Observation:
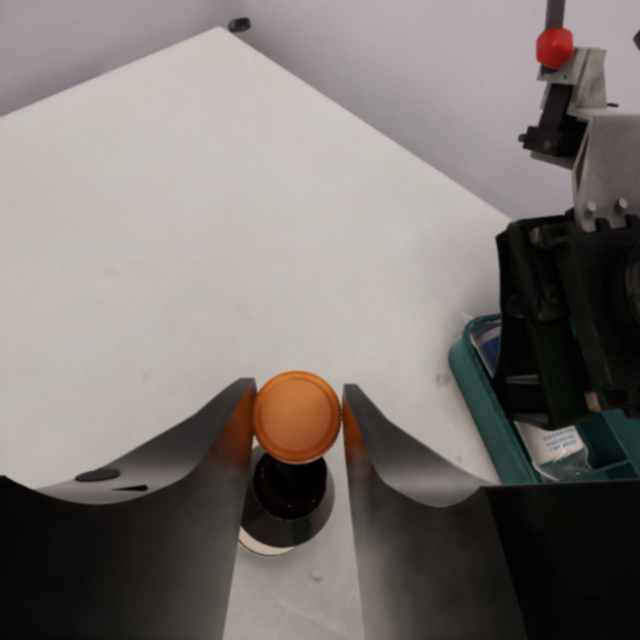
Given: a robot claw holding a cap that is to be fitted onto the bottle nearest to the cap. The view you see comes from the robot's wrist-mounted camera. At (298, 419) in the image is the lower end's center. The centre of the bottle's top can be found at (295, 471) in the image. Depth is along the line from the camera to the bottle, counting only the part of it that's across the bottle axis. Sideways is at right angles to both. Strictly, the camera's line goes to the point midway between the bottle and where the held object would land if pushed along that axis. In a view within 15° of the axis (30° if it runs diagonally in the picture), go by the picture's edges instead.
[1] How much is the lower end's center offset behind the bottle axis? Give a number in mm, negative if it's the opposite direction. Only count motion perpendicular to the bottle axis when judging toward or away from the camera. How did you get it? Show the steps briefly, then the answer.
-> Lower end at (298, 419), bottle at (295, 471)
Gap along the axis ≈ 21.7 mm
Pushed straight on, it lands at (289, 437)
Its miss has a component of 26.6 px away from the viewer
Scale that way ≈ 2.66 px/mm
Offset = 26.6 / 2.66 = 10.0 mm
Answer: 10.0

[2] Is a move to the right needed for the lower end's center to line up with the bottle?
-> yes

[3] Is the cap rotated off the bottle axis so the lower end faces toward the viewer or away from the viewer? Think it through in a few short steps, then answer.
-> Lower end at (298, 419)
10 mm back along its center line: (297, 416)
If it were straight, that would be at (302, 409)
The difference has a component of 8.5 px toward the viewer
At about 2.95 px/mm, that's 8.5 / 2.95 = 2.9 mm
Its rear end leans asin(2.9 / 10) = 17° that way, so its lower end points away from the viewer
Answer: away

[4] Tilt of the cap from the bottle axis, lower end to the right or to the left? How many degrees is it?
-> right, 3°

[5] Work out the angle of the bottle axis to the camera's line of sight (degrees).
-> 15°

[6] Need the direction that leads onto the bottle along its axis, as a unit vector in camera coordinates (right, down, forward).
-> [-0.19, 0.50, 0.84]

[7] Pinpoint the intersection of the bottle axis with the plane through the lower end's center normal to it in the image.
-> (305, 456)
